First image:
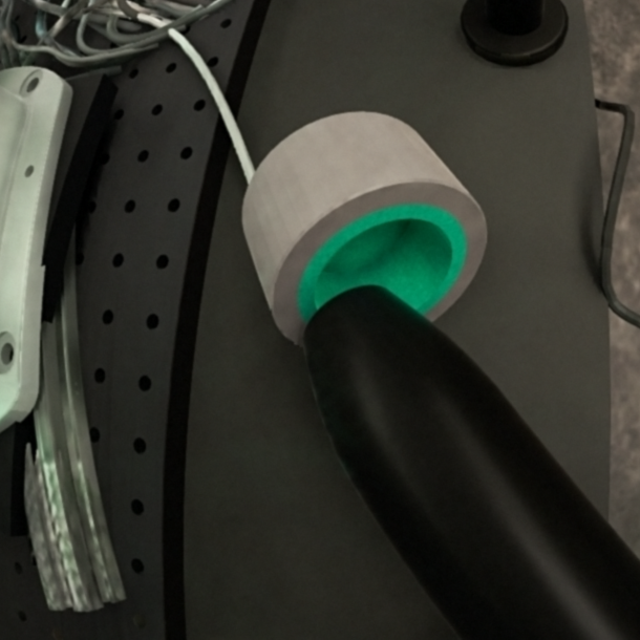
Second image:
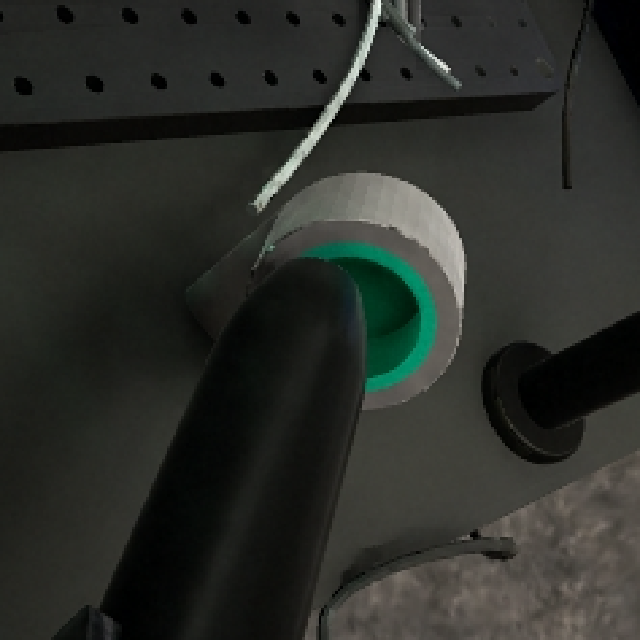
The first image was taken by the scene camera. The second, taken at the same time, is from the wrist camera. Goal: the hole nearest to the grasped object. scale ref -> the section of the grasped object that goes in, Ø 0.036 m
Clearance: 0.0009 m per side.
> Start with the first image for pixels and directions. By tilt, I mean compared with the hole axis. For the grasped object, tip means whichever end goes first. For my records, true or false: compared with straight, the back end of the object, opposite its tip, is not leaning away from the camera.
False
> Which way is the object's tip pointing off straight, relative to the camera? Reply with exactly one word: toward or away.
toward
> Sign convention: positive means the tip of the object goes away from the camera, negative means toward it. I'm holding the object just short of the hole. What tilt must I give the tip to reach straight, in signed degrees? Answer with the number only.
9
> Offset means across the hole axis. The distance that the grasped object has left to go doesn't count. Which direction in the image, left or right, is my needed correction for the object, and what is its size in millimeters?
Right, 13.4 mm
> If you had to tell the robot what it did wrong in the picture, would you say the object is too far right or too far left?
I'd say it's too far left.
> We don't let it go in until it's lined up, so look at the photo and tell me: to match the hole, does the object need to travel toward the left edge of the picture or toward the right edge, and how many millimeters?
Toward the right edge, 13.4 mm
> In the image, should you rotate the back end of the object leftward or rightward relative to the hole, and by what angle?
Leftward, 5°
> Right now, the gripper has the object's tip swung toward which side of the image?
Left
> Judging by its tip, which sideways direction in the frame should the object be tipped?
Right
